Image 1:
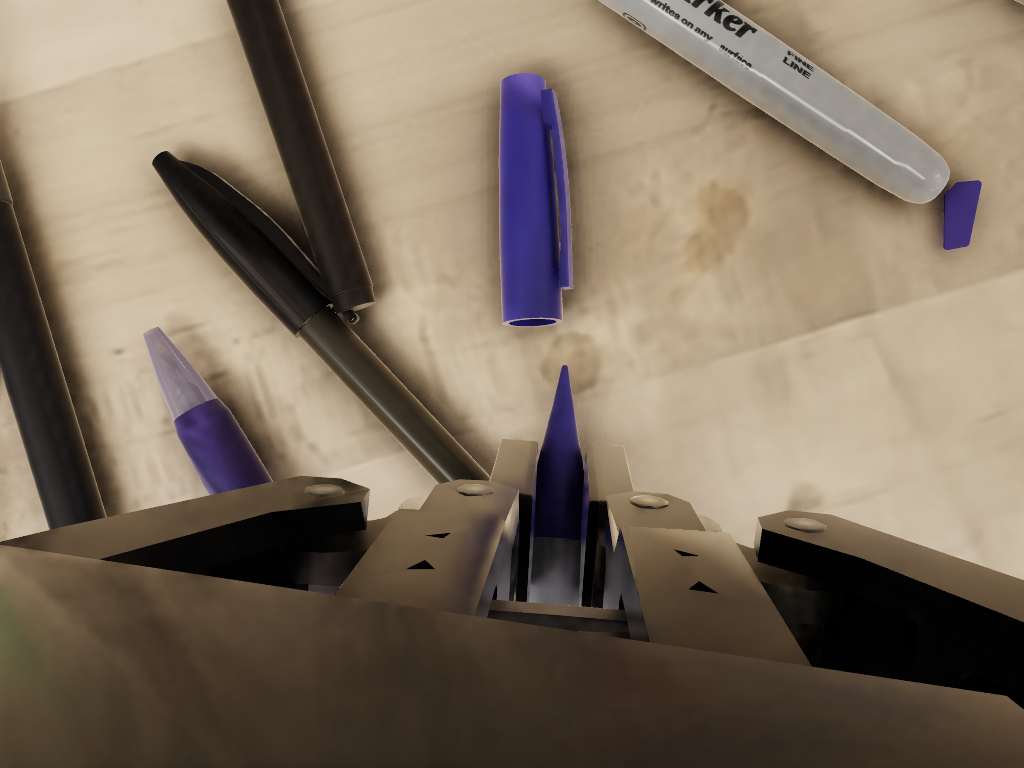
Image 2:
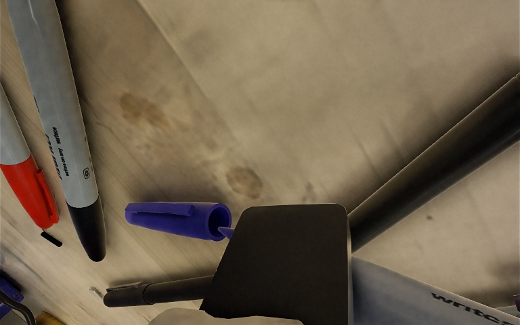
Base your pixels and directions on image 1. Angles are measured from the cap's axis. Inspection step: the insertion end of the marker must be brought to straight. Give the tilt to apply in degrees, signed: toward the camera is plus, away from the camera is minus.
11°
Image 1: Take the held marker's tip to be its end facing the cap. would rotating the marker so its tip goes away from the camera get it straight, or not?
no
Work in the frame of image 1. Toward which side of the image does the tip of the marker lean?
Right
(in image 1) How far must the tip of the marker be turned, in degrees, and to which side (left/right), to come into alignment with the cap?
5 degrees, left
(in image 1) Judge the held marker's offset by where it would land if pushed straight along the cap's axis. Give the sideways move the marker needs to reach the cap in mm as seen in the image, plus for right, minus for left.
-5.7 mm
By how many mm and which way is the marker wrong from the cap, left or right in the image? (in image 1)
5.7 mm right
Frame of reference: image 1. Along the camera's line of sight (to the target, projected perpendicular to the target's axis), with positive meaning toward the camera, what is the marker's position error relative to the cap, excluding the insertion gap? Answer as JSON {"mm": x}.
{"mm": 7.6}
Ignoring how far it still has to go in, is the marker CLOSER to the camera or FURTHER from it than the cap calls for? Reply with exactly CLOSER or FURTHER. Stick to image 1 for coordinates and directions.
CLOSER
